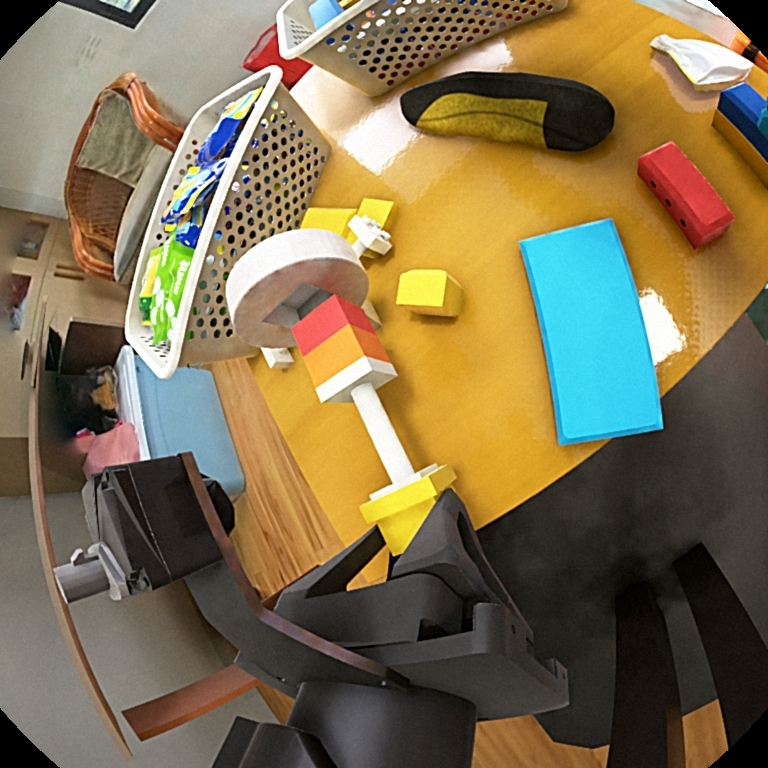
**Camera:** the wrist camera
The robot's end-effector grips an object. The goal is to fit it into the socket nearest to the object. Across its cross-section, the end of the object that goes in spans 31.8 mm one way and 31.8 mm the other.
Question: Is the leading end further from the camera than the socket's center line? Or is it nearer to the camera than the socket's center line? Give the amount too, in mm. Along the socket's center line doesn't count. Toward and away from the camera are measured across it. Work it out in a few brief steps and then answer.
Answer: Leading end at [328, 318], socket at [303, 309]
Gap along the axis ≈ 14.8 mm
Pushed straight in, it lands at [320, 298]
Its miss has a component of 3.3 px nearer to the camera
Scale that way ≈ 0.93 px/mm
Offset = 3.3 / 0.93 = 3.5 mm
So: nearer, 3.5 mm

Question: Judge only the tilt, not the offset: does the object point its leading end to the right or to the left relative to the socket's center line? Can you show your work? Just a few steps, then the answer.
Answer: Leading end at [328, 318]
50 mm back along its center line: [364, 395]
If it were straight, that would be at [361, 395]
The difference has a component of 2.8 px to the right
At about 1.92 px/mm, that's 2.8 / 1.92 = 1.5 mm
Its tail end leans asin(1.5 / 50) = 2° that way, so its leading end points to the left
So: left

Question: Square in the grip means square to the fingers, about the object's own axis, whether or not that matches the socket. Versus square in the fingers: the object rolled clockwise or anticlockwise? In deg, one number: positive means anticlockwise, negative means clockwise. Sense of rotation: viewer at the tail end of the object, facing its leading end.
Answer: -3

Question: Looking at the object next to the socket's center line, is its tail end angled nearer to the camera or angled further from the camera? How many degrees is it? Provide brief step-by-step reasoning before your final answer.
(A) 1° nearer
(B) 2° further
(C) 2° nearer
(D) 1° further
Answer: Leading end at [328, 318]
50 mm back along its center line: [364, 395]
If it were straight, that would be at [361, 395]
The difference has a component of 0.8 px further from the camera
At about 0.56 px/mm, that's 0.8 / 0.56 = 1.4 mm
Its tail end leans asin(1.4 / 50) = 2° that way, so its leading end points nearer to the camera
So: B

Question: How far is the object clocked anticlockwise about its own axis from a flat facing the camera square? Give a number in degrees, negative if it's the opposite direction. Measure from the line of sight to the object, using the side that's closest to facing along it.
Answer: 24
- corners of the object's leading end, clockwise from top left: [291, 328], [334, 294], [363, 309], [323, 338]
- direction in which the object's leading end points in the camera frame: [-0.43, -0.87, 0.26]
